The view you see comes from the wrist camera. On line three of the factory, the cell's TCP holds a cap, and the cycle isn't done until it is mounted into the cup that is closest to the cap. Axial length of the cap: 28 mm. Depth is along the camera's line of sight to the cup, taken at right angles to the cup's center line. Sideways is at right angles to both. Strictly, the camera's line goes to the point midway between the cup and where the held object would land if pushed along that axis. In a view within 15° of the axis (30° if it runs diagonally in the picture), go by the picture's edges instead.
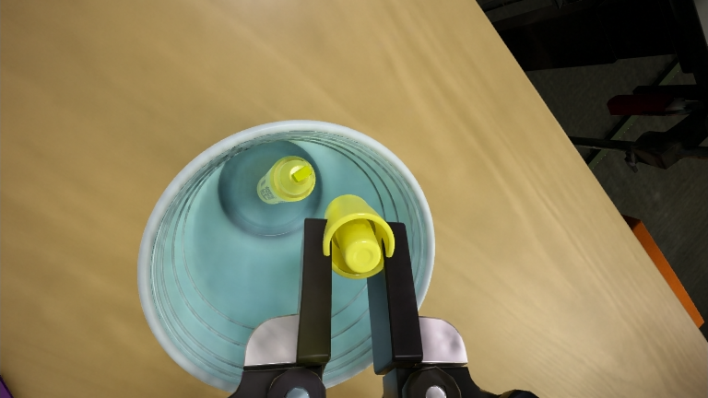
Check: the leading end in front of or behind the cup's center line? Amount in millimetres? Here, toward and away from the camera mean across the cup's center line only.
10.3 mm in front

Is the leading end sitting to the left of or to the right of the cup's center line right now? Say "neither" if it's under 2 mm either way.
right

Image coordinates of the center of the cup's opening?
(303, 273)

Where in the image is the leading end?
(347, 217)

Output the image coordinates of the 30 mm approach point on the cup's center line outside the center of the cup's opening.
(324, 328)

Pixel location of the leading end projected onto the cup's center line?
(305, 277)

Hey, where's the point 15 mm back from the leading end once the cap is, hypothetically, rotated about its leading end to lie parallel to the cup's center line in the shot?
(363, 233)

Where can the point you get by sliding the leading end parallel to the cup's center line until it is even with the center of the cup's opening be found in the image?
(345, 214)
